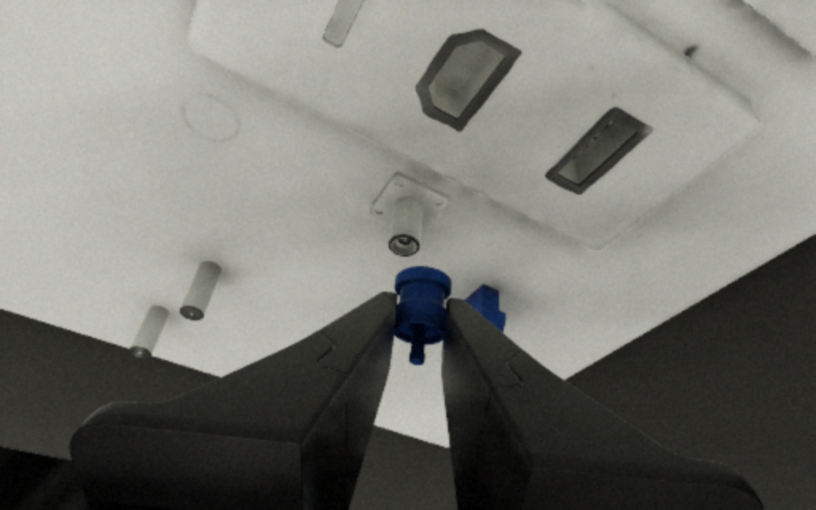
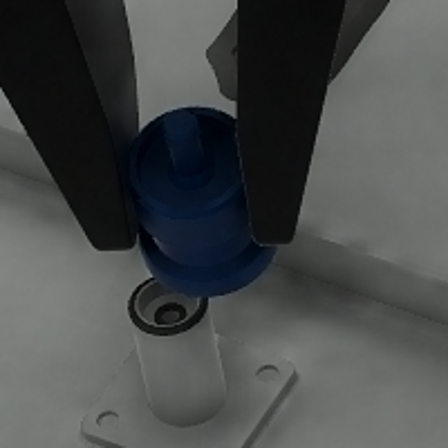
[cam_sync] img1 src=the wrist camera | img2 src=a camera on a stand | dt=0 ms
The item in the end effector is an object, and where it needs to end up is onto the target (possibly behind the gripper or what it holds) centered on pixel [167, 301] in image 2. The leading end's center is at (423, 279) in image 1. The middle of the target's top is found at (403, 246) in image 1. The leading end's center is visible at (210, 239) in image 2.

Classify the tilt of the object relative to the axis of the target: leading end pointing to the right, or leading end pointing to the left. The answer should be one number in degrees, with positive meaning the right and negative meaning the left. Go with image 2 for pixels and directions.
2
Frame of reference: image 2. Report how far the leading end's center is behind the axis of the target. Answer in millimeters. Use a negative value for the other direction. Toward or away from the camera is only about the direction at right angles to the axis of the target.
-2
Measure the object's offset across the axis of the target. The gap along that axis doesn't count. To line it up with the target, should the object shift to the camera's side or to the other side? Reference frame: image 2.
the other side
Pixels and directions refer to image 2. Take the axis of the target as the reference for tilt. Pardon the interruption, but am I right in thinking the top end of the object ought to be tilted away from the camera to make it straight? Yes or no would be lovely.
Yes
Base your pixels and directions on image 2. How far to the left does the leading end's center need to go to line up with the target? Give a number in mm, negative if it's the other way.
6
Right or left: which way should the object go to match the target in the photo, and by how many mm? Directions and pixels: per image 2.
Left, 6 mm
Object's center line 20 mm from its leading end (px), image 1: (416, 353)
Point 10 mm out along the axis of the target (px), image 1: (400, 275)
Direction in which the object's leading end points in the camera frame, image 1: [0.09, -0.85, 0.52]
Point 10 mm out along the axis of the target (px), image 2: (153, 238)
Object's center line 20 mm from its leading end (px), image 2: (180, 135)
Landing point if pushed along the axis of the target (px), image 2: (223, 303)
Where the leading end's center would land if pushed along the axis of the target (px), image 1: (426, 250)
